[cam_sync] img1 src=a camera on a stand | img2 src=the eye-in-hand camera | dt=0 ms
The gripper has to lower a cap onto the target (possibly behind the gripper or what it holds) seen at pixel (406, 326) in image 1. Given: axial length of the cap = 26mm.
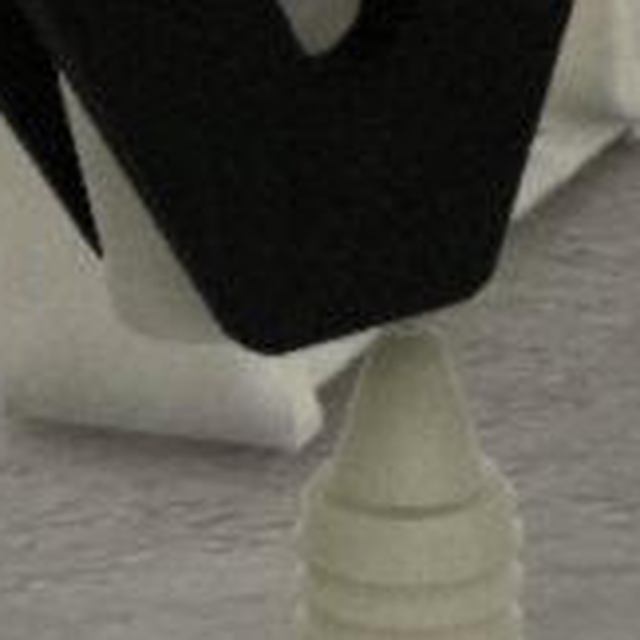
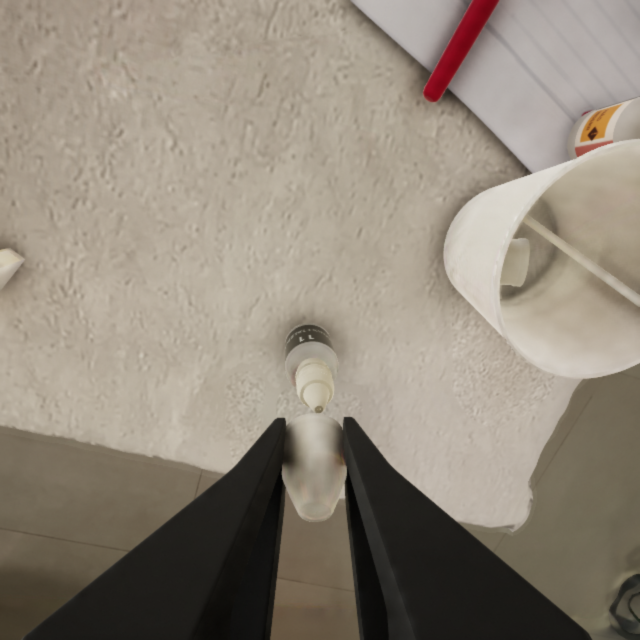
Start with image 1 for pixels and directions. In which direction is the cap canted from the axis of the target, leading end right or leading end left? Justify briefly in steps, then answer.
Leading end at [277, 273]
10 mm back along its center line: [239, 107]
If it were straight, that would be at [270, 101]
The difference has a component of 30.8 px left
At about 18.08 px/mm, that's 30.8 / 18.08 = 1.7 mm
Its rear end leans asin(1.7 / 10) = 10° that way, so its leading end points right
So: right
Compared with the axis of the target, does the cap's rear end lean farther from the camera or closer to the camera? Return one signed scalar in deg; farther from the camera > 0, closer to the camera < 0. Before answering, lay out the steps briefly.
If it were straight, the cap would be seen about 72° from end-on
It's seen about 70° from end-on
Its rear end leans 72 - 70 = 2° closer to the camera, so its leading end points farther from the camera
So: -2
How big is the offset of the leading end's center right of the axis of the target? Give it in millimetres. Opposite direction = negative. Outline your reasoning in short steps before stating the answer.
Leading end at [277, 273], target at [406, 326]
Gap along the axis ≈ 3.8 mm
Pushed straight on, it lands at [279, 336]
Its miss has a component of 127.0 px left
Scale that way ≈ 17.51 px/mm
Offset = 127.0 / 17.51 = 7.3 mm
So: -7.3
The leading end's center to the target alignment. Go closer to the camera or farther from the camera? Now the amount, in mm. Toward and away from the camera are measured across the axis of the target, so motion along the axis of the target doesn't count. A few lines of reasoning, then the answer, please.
Image 1: leading end at [277, 273], target at [406, 326]
Image 2: leading end at [313, 435], target at [318, 409]
Let g be the gap along the axis, d the offset away from image 1's camera, and s the offset to the right in image 1
s ≈ -7.3 mm
In image 1 it looks 3.2 mm out along the axis: 0.95 g + 0.32 d + 0.01 s = 3.2
In image 2 it looks -2.7 mm across the axis (right is positive): -0.88 d + 0.47 s = -2.7
Solving: g = 3.7 mm, d = -0.8 mm
So: farther, 0.8 mm
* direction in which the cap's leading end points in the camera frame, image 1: [0.24, 0.88, 0.42]
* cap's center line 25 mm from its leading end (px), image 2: [315, 510]
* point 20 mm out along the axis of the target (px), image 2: [323, 451]
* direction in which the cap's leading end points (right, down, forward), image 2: [-0.04, -0.48, 0.88]
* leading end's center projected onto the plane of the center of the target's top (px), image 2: [312, 428]
